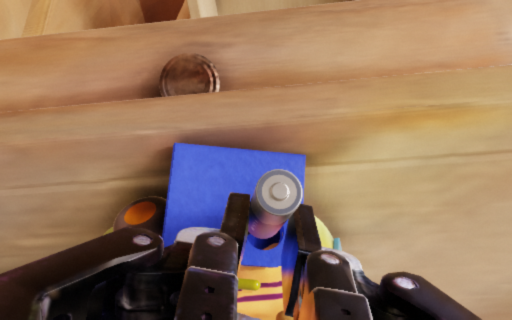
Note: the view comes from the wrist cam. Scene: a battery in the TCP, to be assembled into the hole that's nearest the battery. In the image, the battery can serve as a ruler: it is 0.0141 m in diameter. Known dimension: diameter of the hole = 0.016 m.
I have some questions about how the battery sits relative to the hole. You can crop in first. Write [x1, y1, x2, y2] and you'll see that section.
[200, 170, 300, 270]
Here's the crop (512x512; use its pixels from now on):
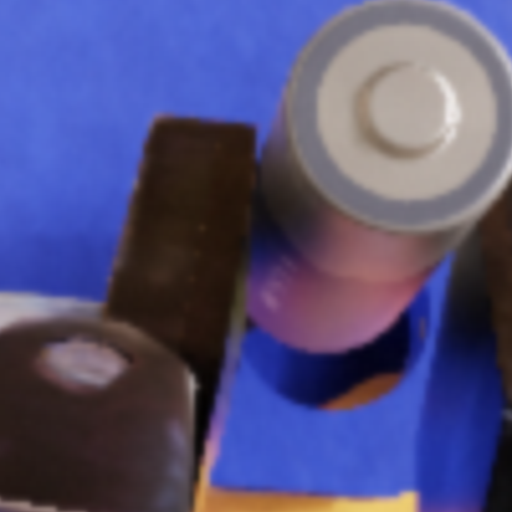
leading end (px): [322, 259]
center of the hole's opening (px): [331, 310]
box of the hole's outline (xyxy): [233, 212, 429, 409]
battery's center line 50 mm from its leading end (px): [407, 108]
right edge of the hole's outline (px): [430, 311]
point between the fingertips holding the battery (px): [339, 285]
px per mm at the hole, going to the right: 12.4
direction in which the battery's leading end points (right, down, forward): [-0.08, 0.29, 0.95]
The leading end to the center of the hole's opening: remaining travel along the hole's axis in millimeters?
Unclear when looking along the axis: roughly 0 to 22 mm. A look from the side would settle it.
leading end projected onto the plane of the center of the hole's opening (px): [304, 290]
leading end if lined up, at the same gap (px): [351, 280]
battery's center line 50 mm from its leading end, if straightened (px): [404, 114]
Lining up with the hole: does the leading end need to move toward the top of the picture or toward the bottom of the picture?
down
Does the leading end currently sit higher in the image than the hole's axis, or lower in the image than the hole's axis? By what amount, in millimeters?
higher, 1.5 mm
